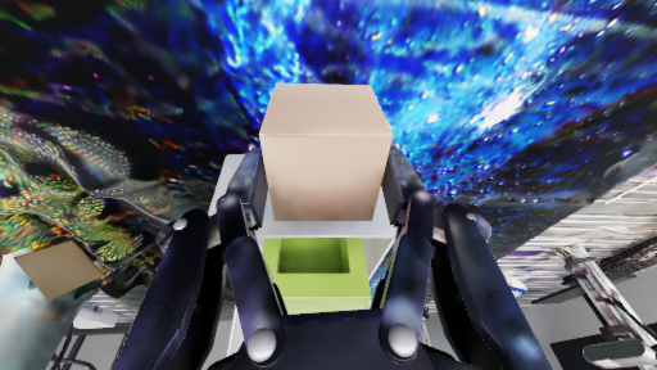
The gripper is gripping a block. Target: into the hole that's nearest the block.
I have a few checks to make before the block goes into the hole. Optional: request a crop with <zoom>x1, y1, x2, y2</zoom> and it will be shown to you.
<zoom>200, 10, 500, 310</zoom>
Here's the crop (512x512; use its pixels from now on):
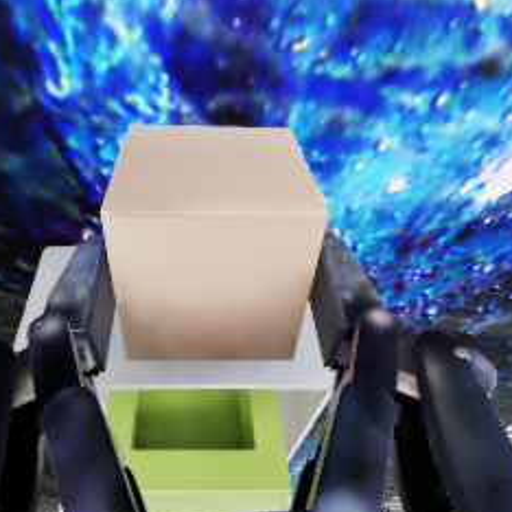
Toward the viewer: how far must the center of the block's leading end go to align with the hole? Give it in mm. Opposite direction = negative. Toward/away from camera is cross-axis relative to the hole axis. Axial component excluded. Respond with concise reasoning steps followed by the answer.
Leading end at [209, 303], hole at [193, 391]
Gap along the axis ≈ 72.6 mm
Pushed straight in, it lands at [193, 390]
Its miss has a component of 0.7 px away from the viewer
Scale that way ≈ 1.7 px/mm
Offset = 0.7 / 1.7 = 0.4 mm
Final answer: 0.4
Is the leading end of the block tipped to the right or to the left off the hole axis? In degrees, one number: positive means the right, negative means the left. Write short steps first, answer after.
Leading end at [209, 303]
50 mm back along its center line: [212, 187]
If it were straight, that would be at [227, 199]
The difference has a component of 17.6 px to the left
At about 3.18 px/mm, that's 17.6 / 3.18 = 5.5 mm
Its tail end leans asin(5.5 / 50) = 6° that way, so its leading end points to the right
Final answer: 6
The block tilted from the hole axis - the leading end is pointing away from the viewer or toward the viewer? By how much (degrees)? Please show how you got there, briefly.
Leading end at [209, 303]
50 mm back along its center line: [212, 187]
If it were straight, that would be at [227, 199]
The difference has a component of 10.4 px away from the viewer
At about 1.87 px/mm, that's 10.4 / 1.87 = 5.6 mm
Its tail end leans asin(5.6 / 50) = 6° that way, so its leading end points toward the viewer
Final answer: 6 deg toward
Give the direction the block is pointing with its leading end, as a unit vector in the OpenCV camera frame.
[-0.04, 0.74, 0.67]
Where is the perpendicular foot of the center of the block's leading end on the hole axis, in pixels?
[209, 304]
